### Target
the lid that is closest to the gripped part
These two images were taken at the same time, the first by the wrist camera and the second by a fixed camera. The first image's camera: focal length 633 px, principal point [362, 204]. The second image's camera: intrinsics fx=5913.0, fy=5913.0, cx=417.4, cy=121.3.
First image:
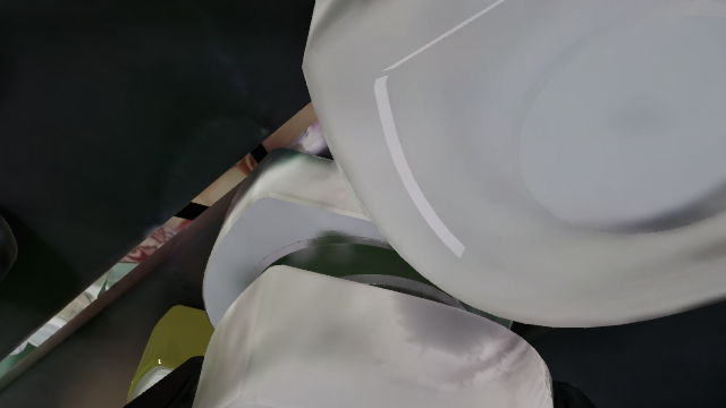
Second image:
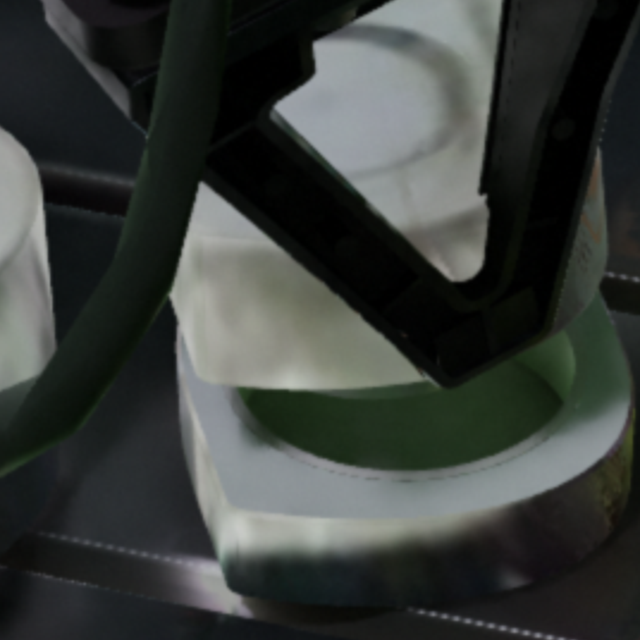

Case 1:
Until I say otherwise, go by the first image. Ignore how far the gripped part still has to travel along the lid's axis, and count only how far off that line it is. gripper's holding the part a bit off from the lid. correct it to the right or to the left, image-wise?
to the left

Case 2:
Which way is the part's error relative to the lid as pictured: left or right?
Right

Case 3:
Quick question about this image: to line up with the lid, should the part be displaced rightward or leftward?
It should be displaced leftward.

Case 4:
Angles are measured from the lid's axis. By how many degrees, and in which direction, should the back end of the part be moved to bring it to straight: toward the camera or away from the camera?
3°, away from the camera

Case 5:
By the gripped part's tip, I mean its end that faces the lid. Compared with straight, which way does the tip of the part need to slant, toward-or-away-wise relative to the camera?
Toward the camera
